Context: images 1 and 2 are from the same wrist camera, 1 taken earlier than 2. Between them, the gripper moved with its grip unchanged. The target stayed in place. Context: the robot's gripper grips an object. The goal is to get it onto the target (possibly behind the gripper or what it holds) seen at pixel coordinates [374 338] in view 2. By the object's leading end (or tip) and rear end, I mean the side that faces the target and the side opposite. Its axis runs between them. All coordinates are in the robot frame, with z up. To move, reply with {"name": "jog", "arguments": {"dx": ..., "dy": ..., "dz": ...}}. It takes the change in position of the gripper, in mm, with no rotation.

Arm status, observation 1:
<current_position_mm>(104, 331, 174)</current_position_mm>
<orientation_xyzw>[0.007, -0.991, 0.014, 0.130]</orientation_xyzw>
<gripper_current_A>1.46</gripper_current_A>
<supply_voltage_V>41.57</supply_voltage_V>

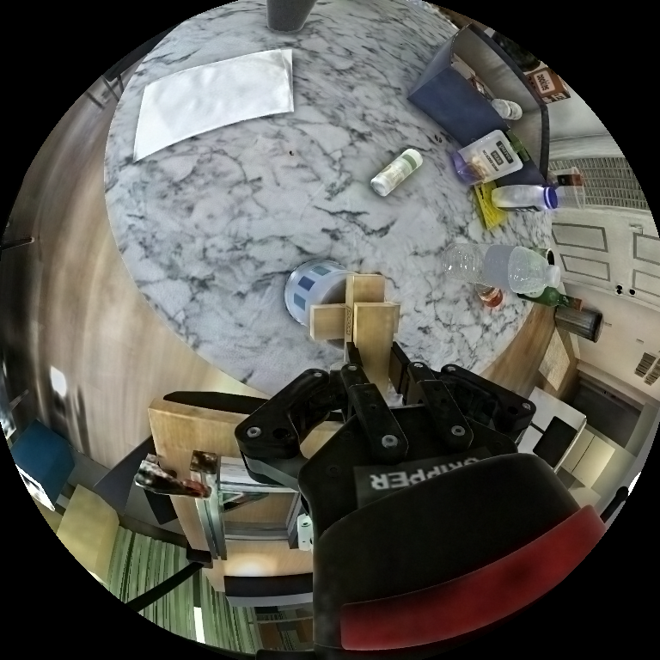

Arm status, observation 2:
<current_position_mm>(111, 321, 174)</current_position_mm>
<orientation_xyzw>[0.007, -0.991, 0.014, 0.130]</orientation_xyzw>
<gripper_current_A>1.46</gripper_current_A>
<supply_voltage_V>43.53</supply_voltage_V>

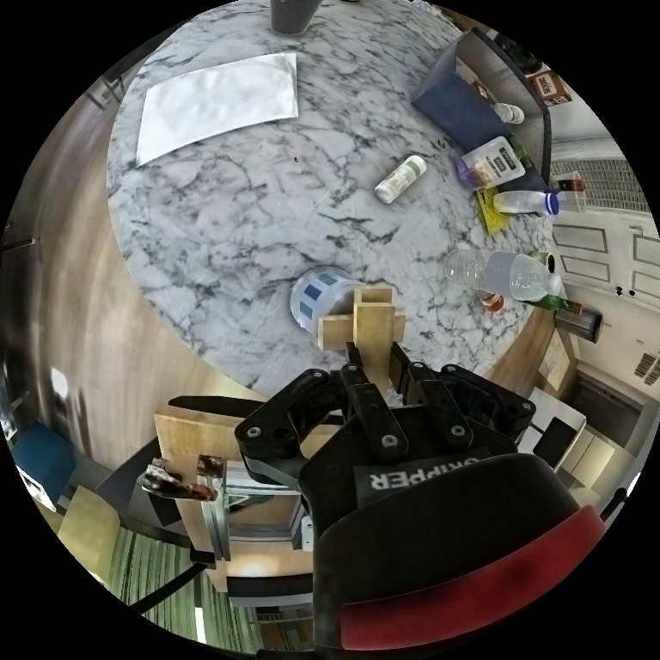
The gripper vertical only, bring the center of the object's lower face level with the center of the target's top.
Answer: {"name": "jog", "arguments": {"dx": 0, "dy": 0, "dz": -7}}

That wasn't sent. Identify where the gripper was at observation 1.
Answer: (104, 331, 174)

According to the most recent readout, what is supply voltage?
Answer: 43.53 V
